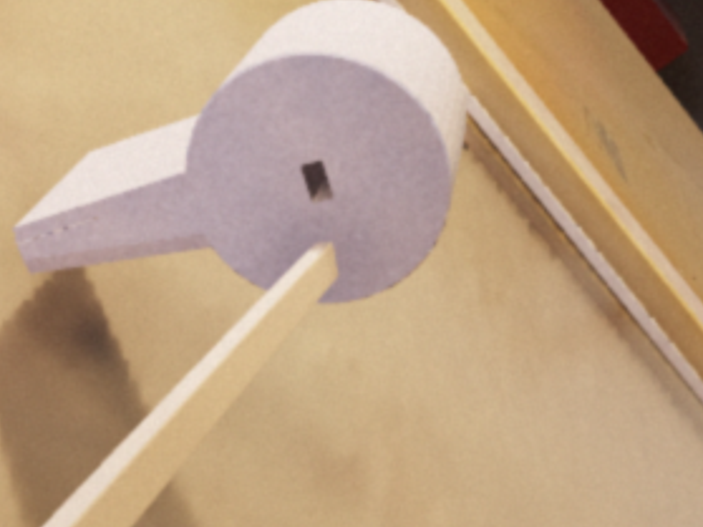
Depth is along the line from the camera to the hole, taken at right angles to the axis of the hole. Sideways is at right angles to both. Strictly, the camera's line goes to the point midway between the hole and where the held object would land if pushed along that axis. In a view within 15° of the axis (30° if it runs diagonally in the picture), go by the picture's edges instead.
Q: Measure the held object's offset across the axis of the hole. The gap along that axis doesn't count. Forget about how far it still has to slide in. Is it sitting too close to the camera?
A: No
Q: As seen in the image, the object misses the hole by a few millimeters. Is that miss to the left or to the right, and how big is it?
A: To the right, 6.7 mm
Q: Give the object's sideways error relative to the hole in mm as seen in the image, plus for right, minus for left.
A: +6.7 mm
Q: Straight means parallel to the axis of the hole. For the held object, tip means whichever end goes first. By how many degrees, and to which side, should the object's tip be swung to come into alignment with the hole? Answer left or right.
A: 8 degrees, left
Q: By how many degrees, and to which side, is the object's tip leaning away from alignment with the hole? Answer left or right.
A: 8 degrees, right
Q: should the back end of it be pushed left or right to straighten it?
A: right
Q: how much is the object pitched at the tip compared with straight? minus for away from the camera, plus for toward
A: -7°
